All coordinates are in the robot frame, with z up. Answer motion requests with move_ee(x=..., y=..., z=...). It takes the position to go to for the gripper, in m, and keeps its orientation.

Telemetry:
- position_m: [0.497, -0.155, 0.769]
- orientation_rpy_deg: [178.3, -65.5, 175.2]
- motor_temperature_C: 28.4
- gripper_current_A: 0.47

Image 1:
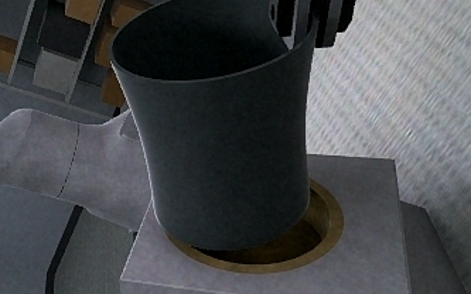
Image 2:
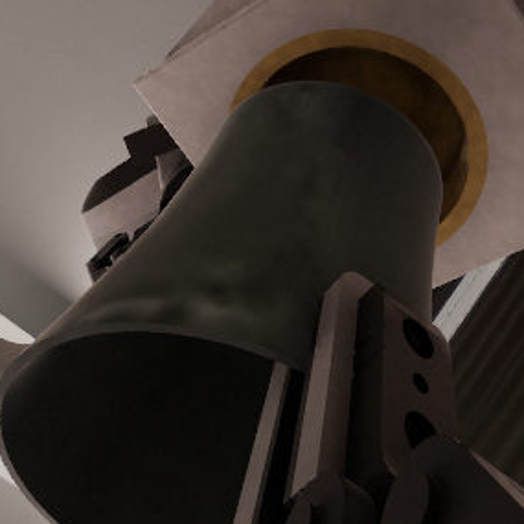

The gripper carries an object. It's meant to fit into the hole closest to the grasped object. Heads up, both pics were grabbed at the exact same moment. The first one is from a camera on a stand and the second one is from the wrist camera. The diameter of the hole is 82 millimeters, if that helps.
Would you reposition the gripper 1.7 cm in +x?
move_ee(x=0.514, y=-0.155, z=0.769)
